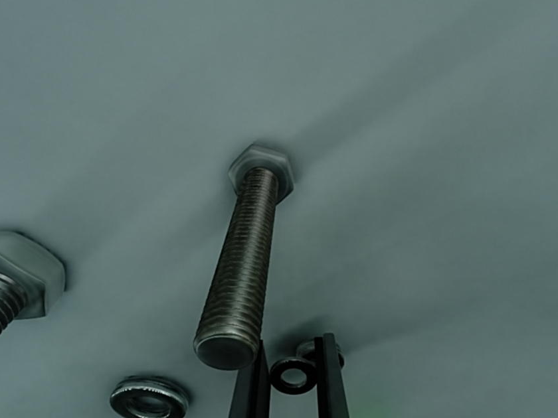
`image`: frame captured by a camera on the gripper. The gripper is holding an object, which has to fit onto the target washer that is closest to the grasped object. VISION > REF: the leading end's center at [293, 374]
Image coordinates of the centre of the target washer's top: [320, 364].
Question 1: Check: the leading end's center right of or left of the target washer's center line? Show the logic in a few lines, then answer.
Leading end at [293, 374], target washer at [320, 364]
Gap along the axis ≈ 4.5 mm
Pushed straight on, it lands at [293, 364]
Its miss has a component of 26.9 px left
Scale that way ≈ 2.4 px/mm
Offset = 26.9 / 2.4 = 11.2 mm
Answer: Left
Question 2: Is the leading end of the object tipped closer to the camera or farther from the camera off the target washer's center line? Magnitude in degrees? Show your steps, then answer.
If it were straight, the object would be seen about 58° from end-on
It's seen about 48° from end-on
Its back end leans 58 - 48 = 10° closer to the camera, so its leading end points farther from the camera
Answer: Farther, 10 degrees
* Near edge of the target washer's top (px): [321, 349]
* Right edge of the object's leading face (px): [317, 373]
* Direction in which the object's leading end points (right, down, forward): [0.01, -0.44, 0.90]
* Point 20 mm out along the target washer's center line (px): [323, 412]
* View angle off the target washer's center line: 57 degrees
